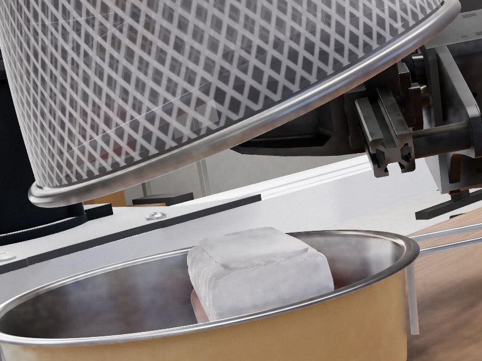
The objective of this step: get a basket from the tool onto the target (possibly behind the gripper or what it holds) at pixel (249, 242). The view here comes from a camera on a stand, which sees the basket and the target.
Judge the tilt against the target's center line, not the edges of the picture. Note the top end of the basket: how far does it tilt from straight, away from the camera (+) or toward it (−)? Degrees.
-6°

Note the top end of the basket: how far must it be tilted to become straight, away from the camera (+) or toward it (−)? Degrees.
6°

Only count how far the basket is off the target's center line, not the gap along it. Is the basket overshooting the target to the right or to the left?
right

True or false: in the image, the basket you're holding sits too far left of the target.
False

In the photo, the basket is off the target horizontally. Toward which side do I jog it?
The left side

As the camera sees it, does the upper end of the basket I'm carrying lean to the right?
No

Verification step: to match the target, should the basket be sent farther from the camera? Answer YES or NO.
NO
